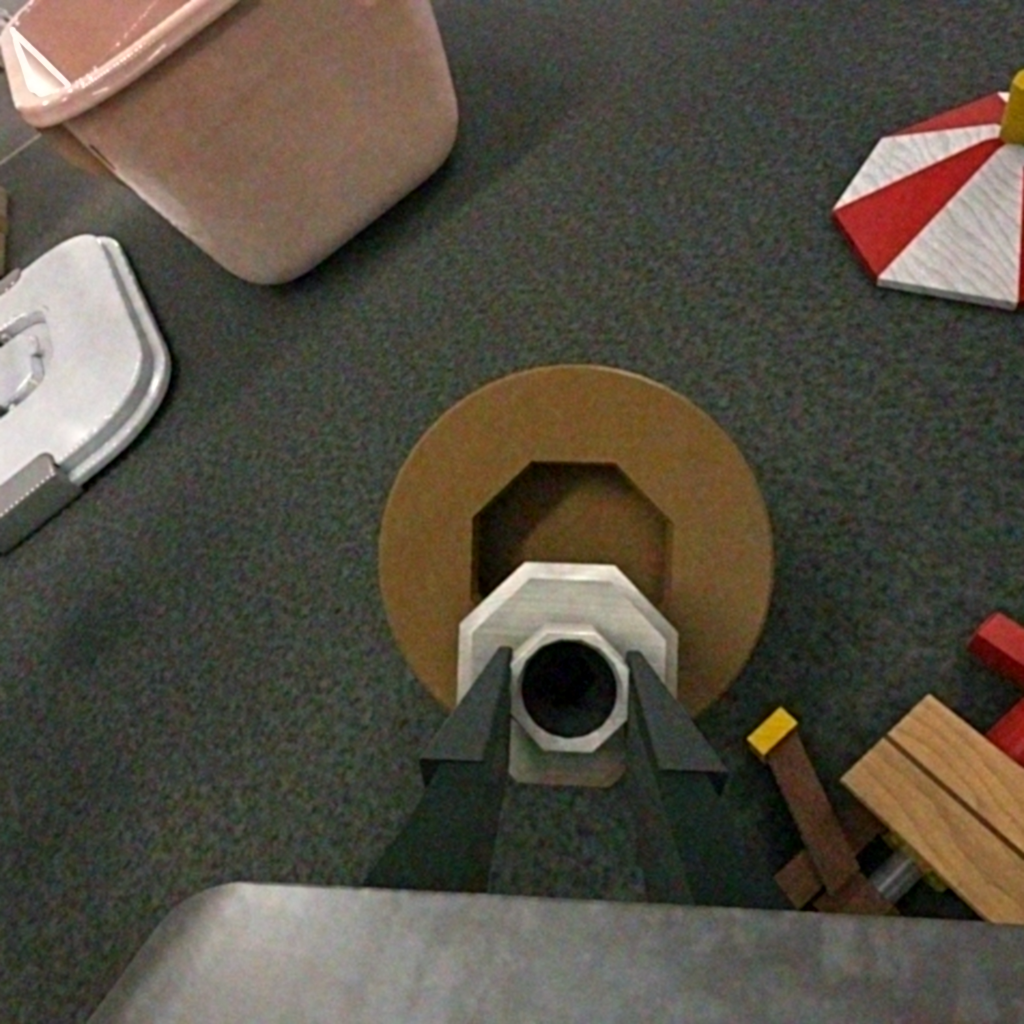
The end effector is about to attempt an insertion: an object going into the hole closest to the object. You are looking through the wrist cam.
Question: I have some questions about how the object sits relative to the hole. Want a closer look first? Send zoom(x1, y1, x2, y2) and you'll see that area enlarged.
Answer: zoom(160, 350, 790, 980)
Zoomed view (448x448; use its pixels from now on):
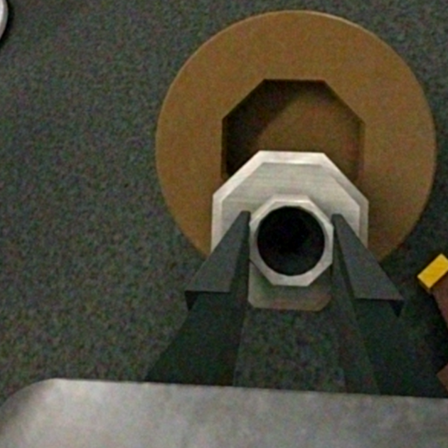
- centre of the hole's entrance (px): [291, 150]
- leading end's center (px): [288, 226]
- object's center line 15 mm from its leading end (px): [290, 236]
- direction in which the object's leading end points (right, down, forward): [0.05, 0.05, 1.00]
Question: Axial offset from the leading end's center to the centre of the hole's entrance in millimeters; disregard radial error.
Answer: Can't tell exactly when looking along the axis: probably 15 to 33 mm. A side view would help.
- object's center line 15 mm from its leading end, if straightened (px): [287, 239]
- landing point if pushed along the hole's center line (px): [289, 211]
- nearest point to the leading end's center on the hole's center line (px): [291, 156]
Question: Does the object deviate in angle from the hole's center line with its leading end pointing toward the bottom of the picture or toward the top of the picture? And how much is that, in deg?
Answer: 3.3 degrees down
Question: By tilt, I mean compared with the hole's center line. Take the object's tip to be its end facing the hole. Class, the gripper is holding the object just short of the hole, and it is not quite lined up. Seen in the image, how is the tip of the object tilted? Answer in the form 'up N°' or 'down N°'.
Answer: down 3.3°
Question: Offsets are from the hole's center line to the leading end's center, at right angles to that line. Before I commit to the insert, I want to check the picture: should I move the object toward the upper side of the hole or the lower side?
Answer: Move it toward the upper side in the picture.
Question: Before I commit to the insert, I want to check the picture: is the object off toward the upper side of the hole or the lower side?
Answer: It's off toward the lower side in the picture.
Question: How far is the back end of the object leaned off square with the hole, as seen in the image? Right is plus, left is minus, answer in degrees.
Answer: 2.7°
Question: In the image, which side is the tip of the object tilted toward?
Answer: Left
